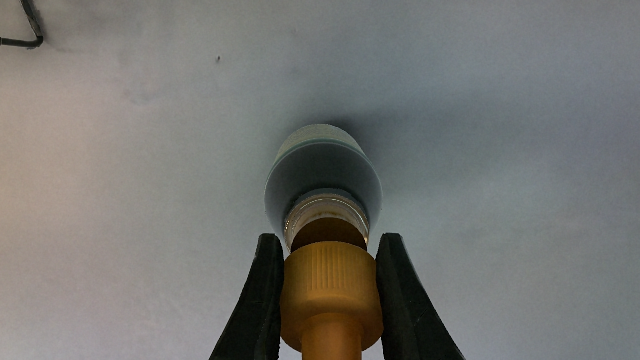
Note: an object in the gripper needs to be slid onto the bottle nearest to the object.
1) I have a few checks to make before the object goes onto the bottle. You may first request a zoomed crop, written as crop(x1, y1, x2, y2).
crop(220, 130, 450, 360)
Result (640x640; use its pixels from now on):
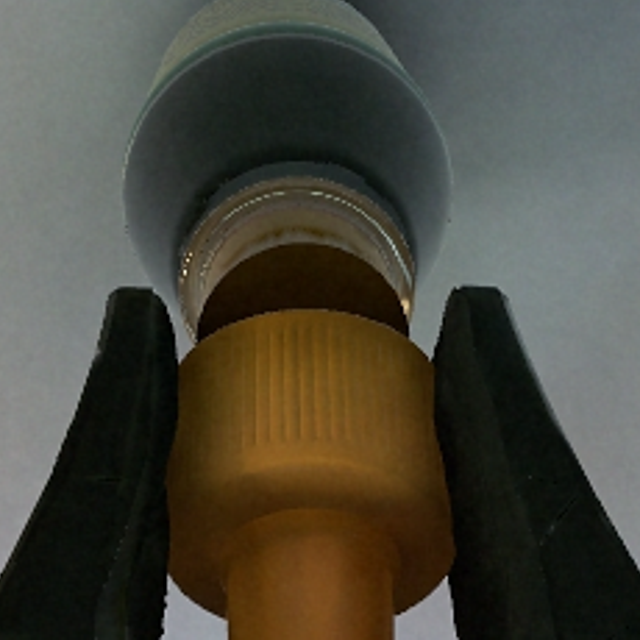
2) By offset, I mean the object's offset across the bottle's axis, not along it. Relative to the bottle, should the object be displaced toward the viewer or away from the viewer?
Toward the viewer
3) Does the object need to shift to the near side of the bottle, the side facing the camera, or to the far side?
near
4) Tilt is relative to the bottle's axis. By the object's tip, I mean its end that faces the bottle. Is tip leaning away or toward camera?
toward
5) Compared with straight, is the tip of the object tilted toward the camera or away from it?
The tip is tilted 25° toward the camera.
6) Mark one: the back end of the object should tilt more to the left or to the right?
right
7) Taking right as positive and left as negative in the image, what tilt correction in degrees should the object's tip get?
-3°
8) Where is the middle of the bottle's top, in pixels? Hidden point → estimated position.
(303, 345)
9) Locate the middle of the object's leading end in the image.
(304, 404)
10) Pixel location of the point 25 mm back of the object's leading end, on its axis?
(310, 608)
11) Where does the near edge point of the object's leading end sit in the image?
(291, 306)
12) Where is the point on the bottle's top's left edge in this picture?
(195, 356)
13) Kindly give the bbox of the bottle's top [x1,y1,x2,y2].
[194, 241, 410, 445]
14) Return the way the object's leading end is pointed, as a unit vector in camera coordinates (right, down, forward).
[-0.01, -0.62, 0.78]
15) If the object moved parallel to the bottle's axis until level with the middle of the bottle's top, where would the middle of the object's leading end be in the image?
(301, 371)
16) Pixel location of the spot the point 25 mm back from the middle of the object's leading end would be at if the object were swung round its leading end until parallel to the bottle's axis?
(315, 518)
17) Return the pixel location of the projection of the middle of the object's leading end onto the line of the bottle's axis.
(306, 376)
